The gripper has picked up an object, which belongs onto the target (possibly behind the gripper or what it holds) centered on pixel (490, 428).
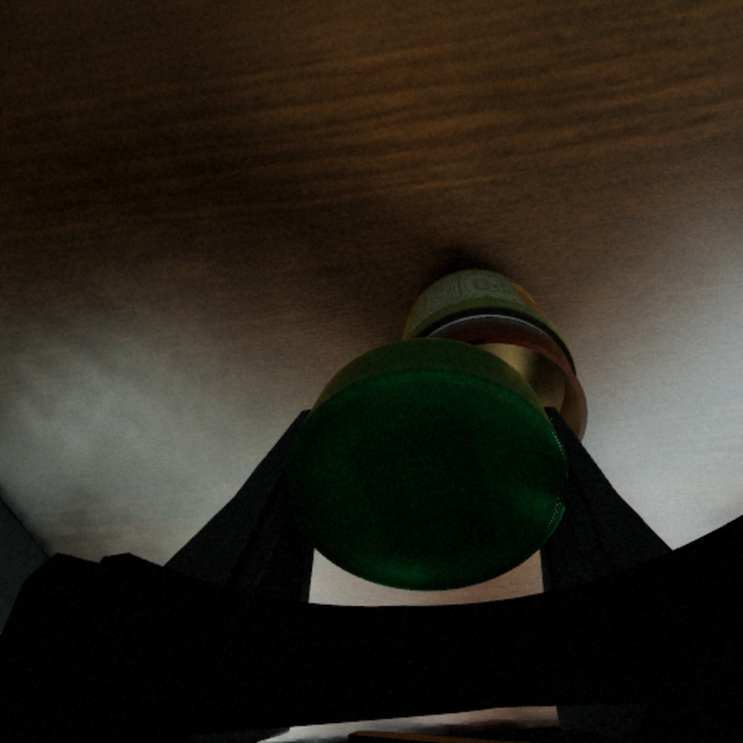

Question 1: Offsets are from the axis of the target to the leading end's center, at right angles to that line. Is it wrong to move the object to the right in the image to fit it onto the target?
No
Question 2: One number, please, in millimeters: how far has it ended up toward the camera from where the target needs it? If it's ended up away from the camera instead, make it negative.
+2 mm
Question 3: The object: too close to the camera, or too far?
Too close
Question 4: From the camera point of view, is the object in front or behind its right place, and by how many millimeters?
In front, 2 mm
